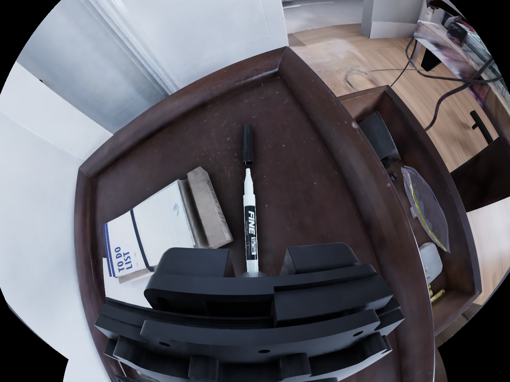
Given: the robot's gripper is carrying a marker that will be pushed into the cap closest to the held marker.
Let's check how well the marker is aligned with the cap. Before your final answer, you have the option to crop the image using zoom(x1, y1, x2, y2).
zoom(200, 110, 300, 210)
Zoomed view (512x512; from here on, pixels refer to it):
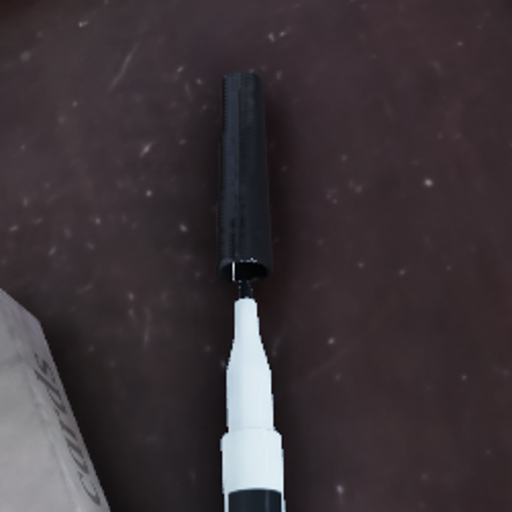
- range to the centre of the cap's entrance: 18.9 cm
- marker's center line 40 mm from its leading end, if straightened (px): (247, 476)
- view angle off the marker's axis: 61 degrees
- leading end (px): (244, 279)
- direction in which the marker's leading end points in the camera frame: [-0.05, -0.93, 0.35]
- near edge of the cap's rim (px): (243, 262)
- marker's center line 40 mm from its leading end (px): (253, 472)
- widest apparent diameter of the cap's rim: 46 px
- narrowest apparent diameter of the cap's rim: 19 px
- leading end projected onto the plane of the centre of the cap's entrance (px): (244, 276)
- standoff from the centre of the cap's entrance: 0.6 mm

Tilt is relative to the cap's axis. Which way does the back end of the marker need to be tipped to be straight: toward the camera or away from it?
The back end needs to be tipped away from the camera.

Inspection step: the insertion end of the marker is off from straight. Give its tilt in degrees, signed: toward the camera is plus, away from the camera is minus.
-4°
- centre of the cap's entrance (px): (244, 272)

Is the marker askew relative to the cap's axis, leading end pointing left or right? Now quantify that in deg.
left, 1 degree

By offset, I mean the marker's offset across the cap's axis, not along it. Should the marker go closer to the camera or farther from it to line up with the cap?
Closer

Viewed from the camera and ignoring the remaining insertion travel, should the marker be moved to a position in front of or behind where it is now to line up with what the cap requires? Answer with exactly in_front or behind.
in_front
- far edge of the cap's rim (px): (244, 282)
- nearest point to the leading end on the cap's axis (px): (244, 275)
